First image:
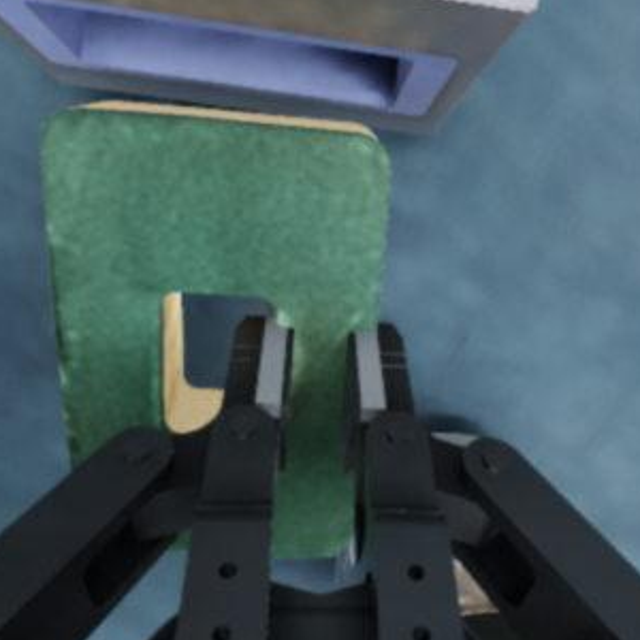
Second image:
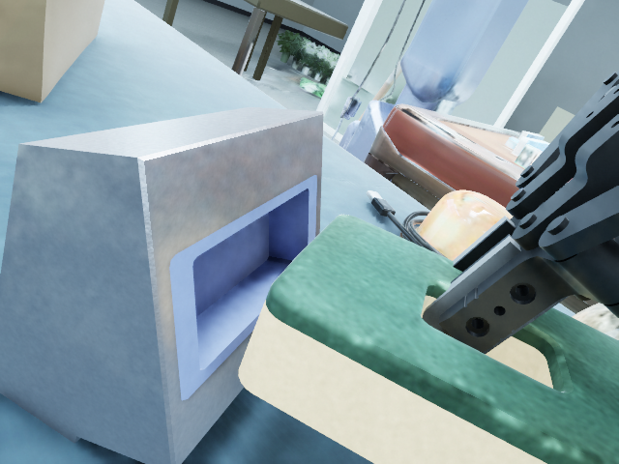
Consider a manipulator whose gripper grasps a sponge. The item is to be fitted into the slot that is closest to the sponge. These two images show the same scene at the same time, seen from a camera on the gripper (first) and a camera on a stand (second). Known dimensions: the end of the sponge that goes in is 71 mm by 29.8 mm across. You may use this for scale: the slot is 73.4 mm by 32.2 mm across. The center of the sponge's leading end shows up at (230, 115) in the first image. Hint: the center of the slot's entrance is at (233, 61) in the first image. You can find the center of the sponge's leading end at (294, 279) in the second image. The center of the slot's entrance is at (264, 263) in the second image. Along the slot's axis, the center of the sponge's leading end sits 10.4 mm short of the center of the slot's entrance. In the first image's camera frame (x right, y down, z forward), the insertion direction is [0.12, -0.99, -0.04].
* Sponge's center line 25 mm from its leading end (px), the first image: (228, 227)
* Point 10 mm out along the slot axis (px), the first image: (228, 108)
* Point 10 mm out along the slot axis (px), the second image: (293, 269)
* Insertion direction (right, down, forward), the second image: [-0.93, -0.15, 0.34]
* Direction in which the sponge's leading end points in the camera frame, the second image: [-0.89, -0.43, 0.18]
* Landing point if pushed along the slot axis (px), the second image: (264, 273)
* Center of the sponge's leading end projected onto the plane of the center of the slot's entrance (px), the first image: (235, 67)

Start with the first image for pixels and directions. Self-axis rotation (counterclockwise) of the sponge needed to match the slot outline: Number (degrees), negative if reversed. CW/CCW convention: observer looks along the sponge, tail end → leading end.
+1

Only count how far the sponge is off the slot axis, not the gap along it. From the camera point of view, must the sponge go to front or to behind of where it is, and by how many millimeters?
To front, 3.4 mm

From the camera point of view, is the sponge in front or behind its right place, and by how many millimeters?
Behind, 3.4 mm

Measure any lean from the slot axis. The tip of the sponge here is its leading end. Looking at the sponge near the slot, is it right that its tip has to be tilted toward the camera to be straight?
No

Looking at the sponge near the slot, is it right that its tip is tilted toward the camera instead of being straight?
Yes

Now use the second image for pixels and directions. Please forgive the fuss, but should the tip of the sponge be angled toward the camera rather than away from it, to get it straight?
No

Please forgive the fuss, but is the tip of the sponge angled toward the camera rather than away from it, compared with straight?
Yes
